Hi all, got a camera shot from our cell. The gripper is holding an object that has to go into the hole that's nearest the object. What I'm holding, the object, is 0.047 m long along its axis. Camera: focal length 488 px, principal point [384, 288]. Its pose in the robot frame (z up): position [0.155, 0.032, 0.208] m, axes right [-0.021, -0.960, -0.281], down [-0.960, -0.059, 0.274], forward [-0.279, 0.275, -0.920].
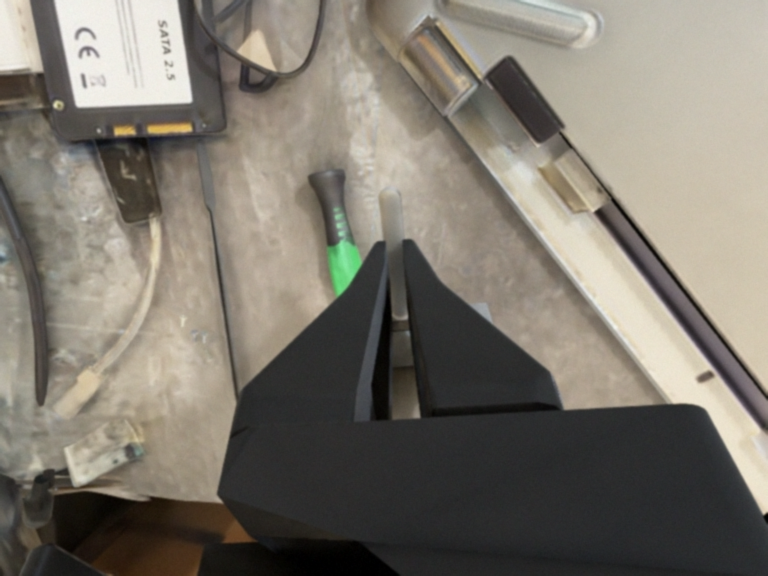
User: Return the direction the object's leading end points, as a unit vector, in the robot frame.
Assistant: [-0.94, 0.02, -0.34]

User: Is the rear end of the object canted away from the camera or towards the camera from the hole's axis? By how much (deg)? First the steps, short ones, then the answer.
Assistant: If it were straight, the object would be seen about 51° from end-on
It's seen about 51° from end-on
Its rear end leans 51 - 51 = 0°
Final answer: 0°

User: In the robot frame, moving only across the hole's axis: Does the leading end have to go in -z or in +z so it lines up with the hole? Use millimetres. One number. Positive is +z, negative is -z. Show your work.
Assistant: Move right ≈ 0.2 mm, along [0.10, -0.95, -0.28]
Move away from the camera ≈ -2.2 mm, along [0.32, 0.30, -0.90]
z: 0.2 × -0.28 + -2.2 × -0.9 = 1.9 mm
Final answer: 1.9

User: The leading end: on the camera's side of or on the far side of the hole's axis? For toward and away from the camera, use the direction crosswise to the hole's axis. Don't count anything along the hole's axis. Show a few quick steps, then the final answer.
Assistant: Leading end at [401, 320], hole at [402, 325]
Gap along the axis ≈ 0.5 mm
Pushed straight in, it lands at [401, 321]
Its miss has a component of 4.3 px away from the camera
Scale that way ≈ 1.93 px/mm
Offset = 4.3 / 1.93 = 2.2 mm
Final answer: Far side

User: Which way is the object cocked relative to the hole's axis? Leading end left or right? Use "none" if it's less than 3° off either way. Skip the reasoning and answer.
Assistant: none

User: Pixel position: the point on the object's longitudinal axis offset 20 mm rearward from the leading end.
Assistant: [396, 269]

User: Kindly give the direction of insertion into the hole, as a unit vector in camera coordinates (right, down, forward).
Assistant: [0.11, 0.81, 0.57]
